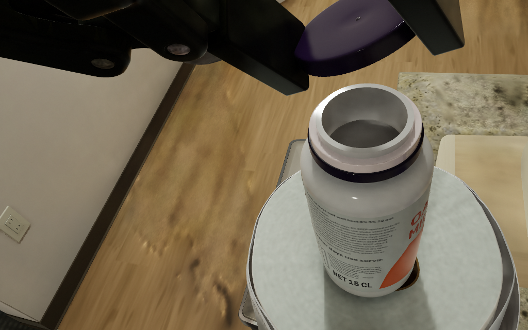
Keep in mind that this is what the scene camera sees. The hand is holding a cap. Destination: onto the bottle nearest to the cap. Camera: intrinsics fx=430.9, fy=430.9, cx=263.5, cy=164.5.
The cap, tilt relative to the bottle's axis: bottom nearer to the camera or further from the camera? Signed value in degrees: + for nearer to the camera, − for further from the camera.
10.7

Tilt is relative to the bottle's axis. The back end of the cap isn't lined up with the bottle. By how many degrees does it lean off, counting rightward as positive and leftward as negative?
-20.0°

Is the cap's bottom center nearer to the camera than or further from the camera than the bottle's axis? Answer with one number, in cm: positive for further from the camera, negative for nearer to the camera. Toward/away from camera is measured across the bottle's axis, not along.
0.0

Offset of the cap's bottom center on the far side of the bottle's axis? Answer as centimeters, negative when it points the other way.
0.0
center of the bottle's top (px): (363, 115)
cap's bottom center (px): (362, 33)
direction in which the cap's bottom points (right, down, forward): [0.49, 0.69, 0.53]
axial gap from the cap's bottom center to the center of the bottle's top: 3.3 cm
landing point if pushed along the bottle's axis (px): (364, 115)
